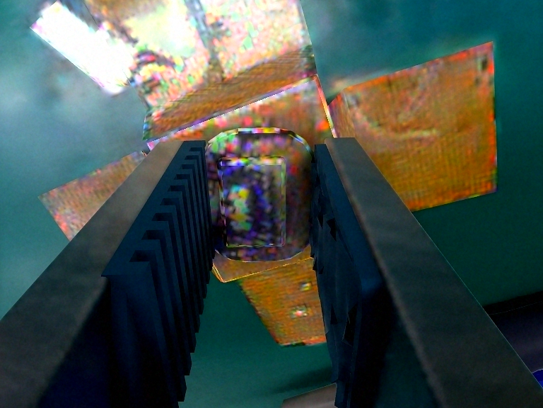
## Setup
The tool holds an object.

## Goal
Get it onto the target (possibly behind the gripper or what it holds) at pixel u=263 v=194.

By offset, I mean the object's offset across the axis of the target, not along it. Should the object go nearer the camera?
No
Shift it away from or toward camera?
Away
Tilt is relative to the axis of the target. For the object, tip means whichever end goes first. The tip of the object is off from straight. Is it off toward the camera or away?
away
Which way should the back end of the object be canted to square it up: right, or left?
It should be canted left.
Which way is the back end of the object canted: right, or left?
It's canted right.
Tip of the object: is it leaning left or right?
Left.
